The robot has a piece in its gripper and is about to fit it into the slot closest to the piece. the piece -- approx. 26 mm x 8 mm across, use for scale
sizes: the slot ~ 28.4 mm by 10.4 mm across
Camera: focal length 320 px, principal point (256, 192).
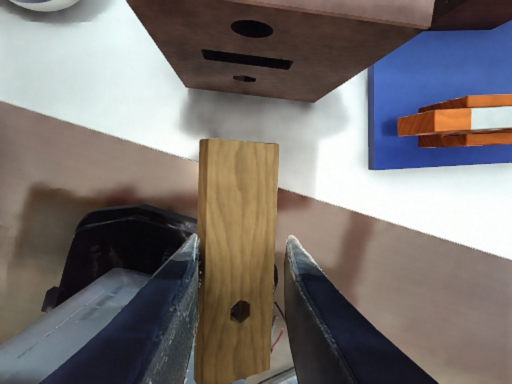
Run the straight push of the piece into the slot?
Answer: No. Swing the piece's tail end 4° to the left and 2° further from the camera, pivoting on its leading end. Twist it 26° anticlockwise, as seen from its tail end. Then guide it straight in.
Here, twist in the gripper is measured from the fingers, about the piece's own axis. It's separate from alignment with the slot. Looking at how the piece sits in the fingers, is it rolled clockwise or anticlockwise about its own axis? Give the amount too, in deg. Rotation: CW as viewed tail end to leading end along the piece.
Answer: clockwise, 27°
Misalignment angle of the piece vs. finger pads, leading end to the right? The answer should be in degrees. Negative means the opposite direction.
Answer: 0
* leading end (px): (240, 141)
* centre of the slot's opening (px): (247, 60)
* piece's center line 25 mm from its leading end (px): (238, 217)
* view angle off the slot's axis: 74°
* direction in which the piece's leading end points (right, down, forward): [0.04, -1.00, -0.07]
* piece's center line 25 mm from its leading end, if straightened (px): (233, 216)
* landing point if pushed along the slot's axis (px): (248, 60)
